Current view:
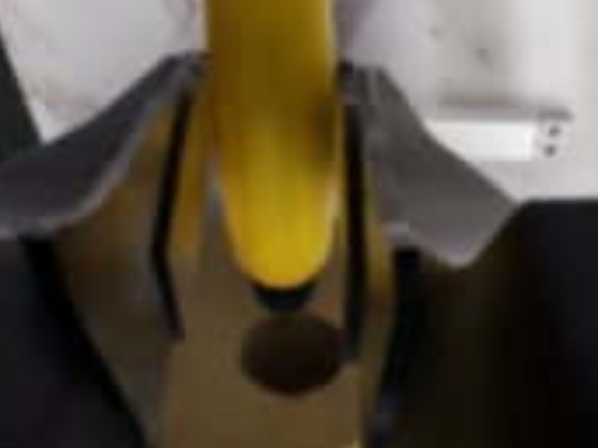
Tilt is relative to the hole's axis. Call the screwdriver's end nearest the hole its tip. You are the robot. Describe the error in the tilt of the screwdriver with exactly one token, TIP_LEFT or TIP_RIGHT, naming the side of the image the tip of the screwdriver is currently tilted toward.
TIP_LEFT

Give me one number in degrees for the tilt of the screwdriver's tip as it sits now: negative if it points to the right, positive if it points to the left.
+2°

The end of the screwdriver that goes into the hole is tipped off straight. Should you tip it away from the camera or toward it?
toward
